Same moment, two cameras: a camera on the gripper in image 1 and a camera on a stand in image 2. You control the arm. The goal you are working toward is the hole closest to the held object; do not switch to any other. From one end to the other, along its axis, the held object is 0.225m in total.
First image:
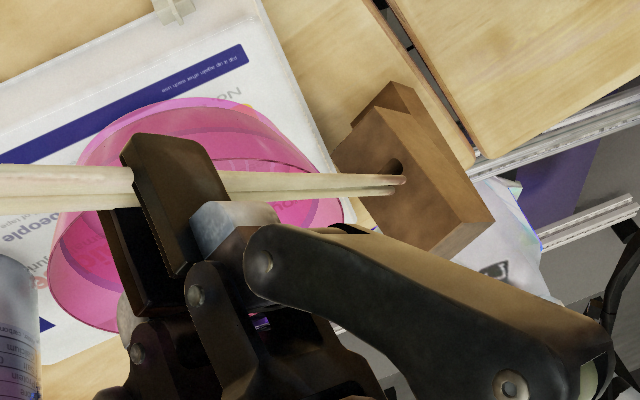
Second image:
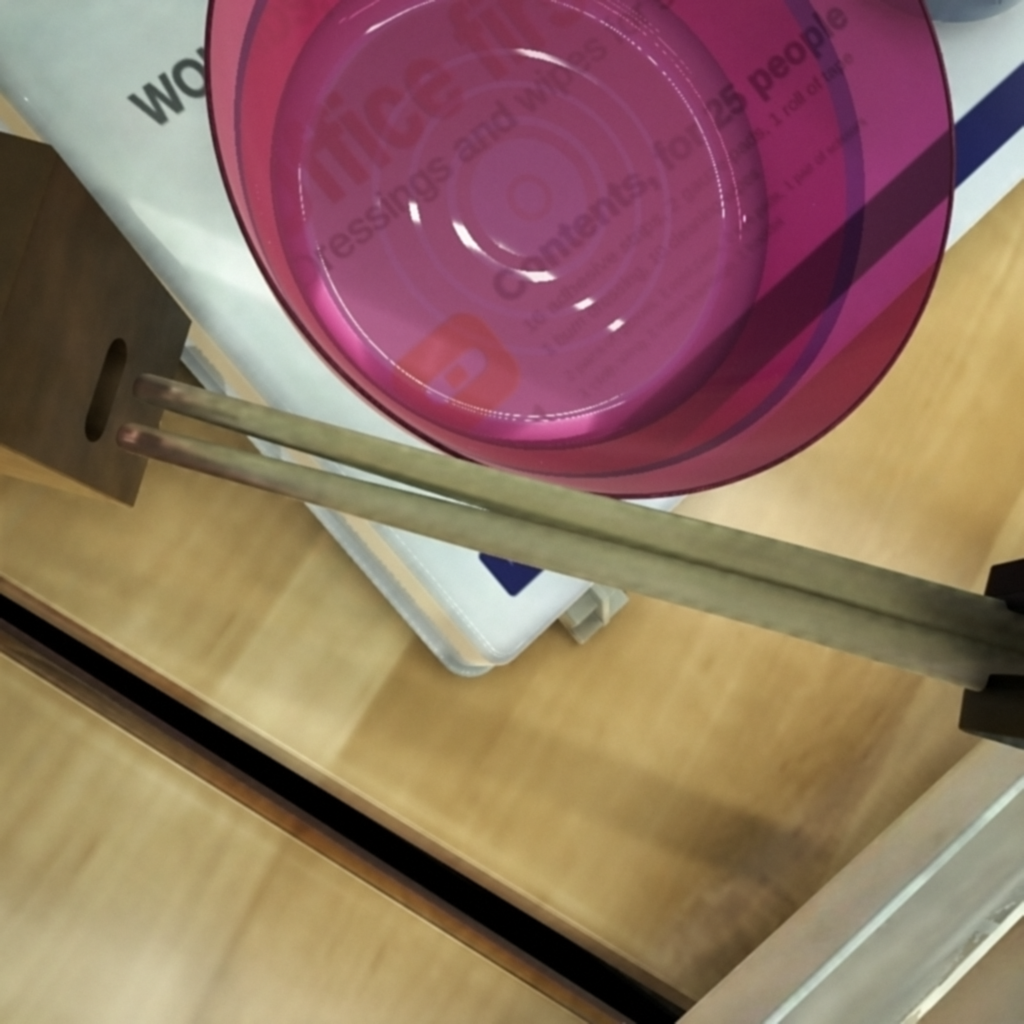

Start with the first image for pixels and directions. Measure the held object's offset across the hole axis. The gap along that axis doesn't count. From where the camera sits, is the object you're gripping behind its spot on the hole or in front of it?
In front
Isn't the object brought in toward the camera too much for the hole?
Yes
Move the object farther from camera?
Yes
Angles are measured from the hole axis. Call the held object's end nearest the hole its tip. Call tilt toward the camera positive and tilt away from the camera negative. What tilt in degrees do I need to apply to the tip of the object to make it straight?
+2.8°
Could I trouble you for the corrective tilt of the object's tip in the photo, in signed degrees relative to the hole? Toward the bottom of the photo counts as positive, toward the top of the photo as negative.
+1.6°
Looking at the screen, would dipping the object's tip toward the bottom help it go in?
Yes
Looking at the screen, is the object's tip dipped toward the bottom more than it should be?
No
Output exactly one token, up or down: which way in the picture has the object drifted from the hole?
down
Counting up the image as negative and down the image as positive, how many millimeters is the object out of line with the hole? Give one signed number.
+4.5 mm
